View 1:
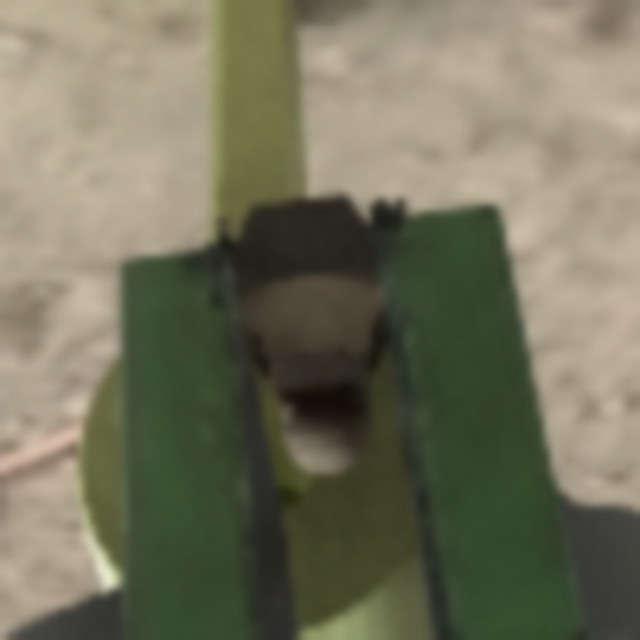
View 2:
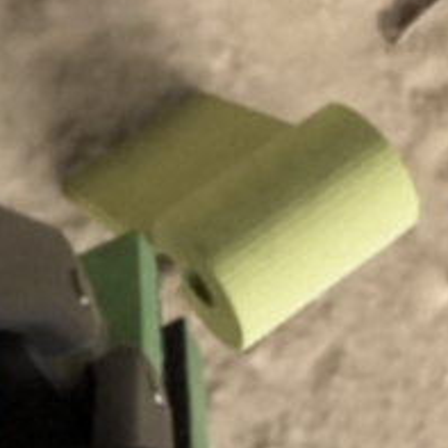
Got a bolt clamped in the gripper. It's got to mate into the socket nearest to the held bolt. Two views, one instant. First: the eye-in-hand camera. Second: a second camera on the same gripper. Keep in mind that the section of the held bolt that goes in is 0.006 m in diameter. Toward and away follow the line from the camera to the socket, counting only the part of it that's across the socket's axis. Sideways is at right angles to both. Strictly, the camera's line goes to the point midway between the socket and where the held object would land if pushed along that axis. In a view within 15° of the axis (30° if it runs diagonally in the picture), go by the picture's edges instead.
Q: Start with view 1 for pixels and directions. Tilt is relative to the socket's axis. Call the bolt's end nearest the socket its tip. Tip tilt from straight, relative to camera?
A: 3° away from the camera.
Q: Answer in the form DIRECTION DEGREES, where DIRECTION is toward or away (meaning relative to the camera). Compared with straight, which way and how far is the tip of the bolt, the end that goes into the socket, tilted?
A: away 3
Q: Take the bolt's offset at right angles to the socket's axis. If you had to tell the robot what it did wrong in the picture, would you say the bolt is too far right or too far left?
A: I'd say it's too far right.
